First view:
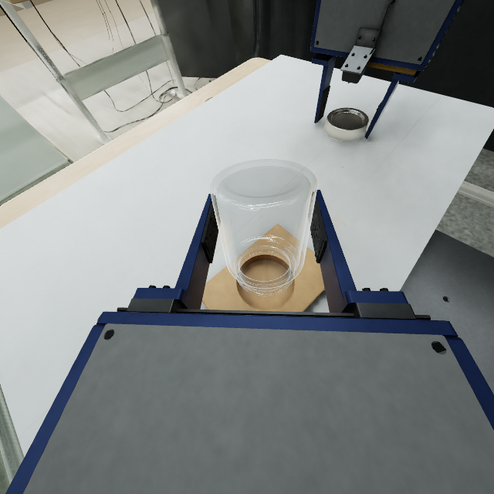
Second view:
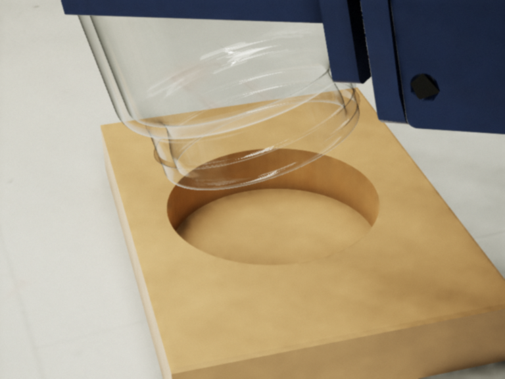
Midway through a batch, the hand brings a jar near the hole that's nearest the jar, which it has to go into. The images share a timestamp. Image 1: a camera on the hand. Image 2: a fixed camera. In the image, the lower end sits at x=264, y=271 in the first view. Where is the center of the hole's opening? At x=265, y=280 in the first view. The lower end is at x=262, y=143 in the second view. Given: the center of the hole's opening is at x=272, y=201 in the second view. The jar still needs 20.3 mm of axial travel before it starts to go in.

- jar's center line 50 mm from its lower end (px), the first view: x=263, y=234
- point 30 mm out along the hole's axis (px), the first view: x=264, y=270
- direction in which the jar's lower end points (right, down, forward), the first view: [0.07, 0.73, 0.68]
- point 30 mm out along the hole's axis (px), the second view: x=270, y=116
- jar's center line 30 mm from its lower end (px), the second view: x=231, y=50
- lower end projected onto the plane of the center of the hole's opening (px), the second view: x=263, y=199
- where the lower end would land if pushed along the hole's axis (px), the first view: x=264, y=278
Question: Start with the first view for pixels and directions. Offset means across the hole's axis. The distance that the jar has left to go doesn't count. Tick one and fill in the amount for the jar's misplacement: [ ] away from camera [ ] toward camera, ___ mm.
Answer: Away from camera, 3.0 mm
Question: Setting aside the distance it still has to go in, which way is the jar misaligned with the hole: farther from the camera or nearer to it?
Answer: Farther
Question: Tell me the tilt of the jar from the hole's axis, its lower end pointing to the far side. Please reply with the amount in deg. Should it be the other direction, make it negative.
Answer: -18
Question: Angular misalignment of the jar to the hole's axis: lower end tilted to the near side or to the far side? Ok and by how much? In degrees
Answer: near side, 18°
